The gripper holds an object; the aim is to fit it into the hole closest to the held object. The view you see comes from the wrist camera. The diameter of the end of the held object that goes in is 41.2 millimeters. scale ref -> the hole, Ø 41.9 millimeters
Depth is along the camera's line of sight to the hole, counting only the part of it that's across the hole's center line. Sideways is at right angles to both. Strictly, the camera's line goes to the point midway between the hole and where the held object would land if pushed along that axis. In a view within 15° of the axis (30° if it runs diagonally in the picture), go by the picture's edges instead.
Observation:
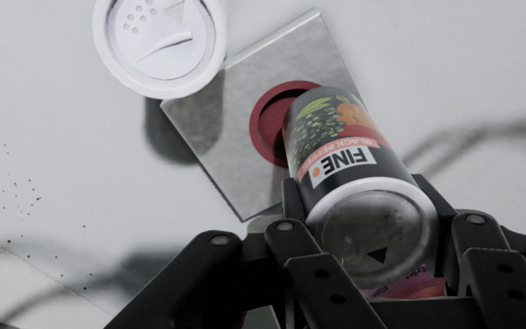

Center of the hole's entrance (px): (296, 126)
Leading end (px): (324, 127)
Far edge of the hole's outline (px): (308, 159)
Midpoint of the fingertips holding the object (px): (350, 197)
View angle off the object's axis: 25 degrees
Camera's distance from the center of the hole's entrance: 23.4 cm
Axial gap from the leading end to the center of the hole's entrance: 20.4 mm
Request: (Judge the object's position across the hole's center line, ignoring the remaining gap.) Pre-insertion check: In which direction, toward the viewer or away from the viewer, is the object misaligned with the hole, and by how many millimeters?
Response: Toward the viewer, 3.8 mm
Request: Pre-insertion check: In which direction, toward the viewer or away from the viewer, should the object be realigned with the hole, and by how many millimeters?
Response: Away from the viewer, 3.8 mm
